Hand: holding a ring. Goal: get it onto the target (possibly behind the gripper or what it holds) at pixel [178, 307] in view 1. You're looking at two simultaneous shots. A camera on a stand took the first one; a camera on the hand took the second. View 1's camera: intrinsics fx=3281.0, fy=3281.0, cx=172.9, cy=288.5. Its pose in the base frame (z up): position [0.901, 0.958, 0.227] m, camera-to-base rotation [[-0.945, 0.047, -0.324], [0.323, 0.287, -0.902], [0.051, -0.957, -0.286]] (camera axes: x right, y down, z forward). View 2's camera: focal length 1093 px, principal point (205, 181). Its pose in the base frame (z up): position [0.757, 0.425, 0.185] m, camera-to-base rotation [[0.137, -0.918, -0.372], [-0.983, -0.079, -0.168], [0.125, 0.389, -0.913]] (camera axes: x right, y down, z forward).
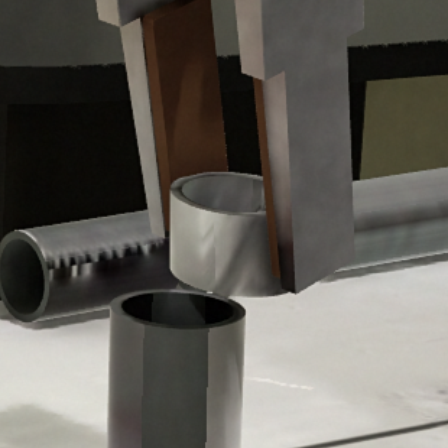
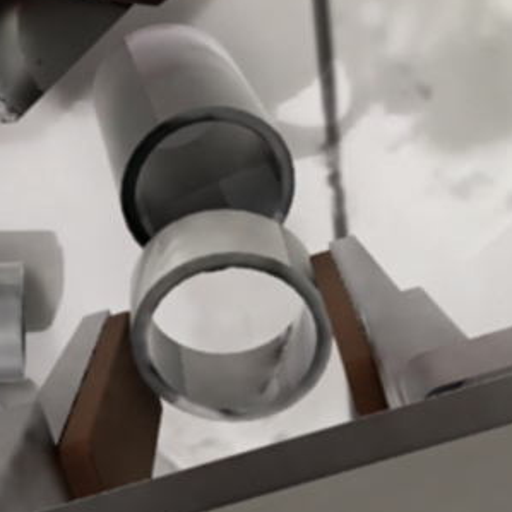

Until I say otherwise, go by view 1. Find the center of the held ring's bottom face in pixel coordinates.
(235, 275)
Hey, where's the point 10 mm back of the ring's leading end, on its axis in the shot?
(238, 226)
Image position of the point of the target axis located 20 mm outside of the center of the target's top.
(183, 206)
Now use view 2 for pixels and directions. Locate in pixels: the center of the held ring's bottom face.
(224, 288)
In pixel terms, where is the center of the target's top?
(208, 192)
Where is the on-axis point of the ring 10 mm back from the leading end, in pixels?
(229, 321)
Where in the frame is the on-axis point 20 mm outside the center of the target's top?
(229, 256)
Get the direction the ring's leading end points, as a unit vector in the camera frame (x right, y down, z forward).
[-0.05, -0.35, 0.94]
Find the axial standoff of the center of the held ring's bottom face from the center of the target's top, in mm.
5
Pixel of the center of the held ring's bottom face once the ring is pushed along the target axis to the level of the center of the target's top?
(220, 273)
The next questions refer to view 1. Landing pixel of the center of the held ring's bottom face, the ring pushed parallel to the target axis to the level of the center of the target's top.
(234, 299)
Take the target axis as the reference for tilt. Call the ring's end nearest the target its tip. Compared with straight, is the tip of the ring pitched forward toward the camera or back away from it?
The tip is pitched back away from the camera.
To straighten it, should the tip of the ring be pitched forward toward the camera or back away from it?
The tip should be pitched forward toward the camera.
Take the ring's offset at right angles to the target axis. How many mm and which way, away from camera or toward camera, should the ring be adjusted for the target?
8 mm toward the camera.
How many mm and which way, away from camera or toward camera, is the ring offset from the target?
8 mm away from the camera.
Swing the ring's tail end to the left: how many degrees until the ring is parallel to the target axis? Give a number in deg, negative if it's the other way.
0
